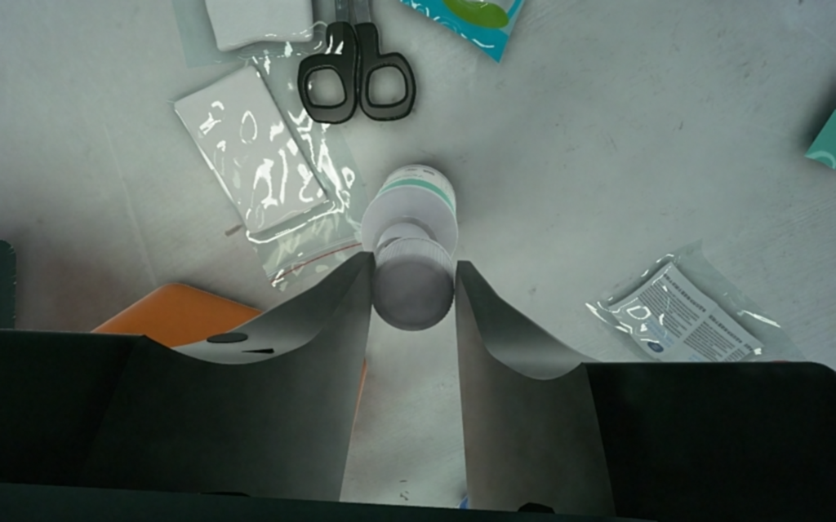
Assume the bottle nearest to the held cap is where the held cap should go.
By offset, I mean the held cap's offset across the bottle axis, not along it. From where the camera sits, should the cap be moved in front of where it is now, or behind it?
behind

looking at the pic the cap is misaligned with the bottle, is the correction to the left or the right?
to the left

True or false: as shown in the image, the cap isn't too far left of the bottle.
True

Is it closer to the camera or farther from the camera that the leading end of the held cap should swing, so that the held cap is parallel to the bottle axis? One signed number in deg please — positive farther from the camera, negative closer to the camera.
-3

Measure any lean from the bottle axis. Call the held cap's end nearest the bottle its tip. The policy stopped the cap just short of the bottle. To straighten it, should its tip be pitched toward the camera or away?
Its tip should be pitched toward the camera.

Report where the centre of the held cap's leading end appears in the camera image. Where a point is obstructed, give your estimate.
(414, 273)

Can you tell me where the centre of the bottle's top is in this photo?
(401, 264)

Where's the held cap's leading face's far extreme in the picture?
(407, 307)

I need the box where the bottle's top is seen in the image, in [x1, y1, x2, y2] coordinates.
[372, 236, 430, 291]

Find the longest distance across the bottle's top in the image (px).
59 px

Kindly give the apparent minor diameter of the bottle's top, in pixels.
53 px

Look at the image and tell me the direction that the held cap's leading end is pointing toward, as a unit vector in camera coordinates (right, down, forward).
[0.04, -0.32, 0.95]

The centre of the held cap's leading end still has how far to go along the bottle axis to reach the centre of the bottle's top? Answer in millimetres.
12 mm

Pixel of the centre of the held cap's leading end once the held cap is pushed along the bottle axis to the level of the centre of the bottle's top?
(416, 260)

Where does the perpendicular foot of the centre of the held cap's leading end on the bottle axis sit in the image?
(397, 277)
